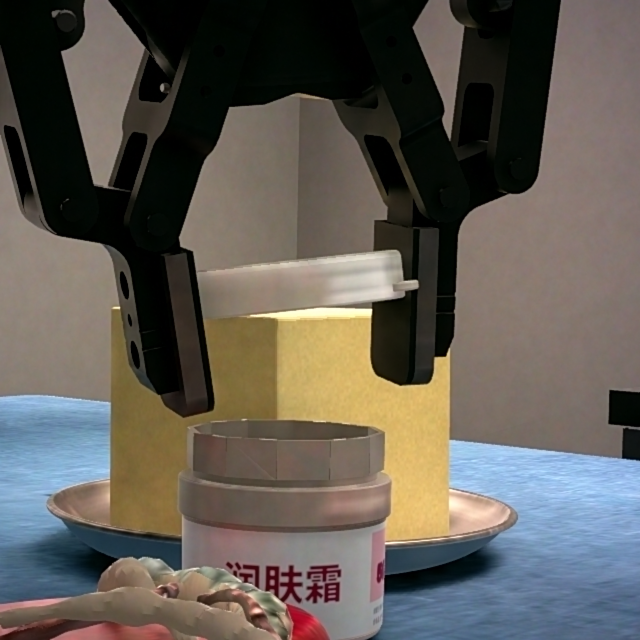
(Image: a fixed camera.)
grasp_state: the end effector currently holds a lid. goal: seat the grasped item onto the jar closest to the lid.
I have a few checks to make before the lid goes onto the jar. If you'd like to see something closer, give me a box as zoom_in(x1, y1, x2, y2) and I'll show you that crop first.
zoom_in(140, 180, 530, 570)
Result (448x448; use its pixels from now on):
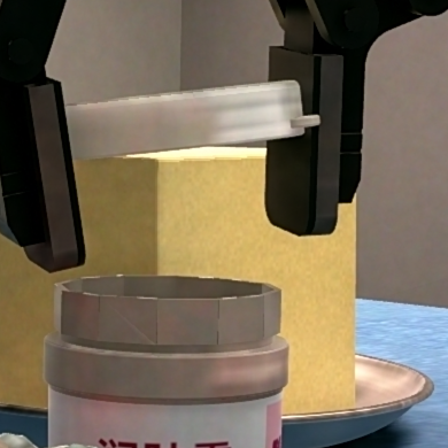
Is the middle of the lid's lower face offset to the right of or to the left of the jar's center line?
right
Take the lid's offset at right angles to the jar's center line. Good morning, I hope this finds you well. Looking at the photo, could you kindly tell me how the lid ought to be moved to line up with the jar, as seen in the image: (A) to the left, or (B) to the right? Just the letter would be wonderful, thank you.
A
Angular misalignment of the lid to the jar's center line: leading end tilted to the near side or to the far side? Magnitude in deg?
1 degree to the near side
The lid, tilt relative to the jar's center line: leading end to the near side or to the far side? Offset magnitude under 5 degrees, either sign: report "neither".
neither
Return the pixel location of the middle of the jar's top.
(166, 286)
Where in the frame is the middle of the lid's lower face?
(175, 147)
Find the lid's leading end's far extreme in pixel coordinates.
(175, 145)
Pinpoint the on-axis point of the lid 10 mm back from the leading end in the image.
(170, 98)
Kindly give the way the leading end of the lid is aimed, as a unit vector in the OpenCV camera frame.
[0.11, 0.99, 0.03]
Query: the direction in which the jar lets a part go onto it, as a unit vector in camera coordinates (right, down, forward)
[-0.02, 1.00, 0.04]
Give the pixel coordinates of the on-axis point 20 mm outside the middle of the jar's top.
(168, 188)
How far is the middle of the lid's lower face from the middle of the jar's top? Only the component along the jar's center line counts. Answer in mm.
28 mm
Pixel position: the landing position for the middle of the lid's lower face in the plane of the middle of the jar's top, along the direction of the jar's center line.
(172, 288)
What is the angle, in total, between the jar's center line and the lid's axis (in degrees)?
7
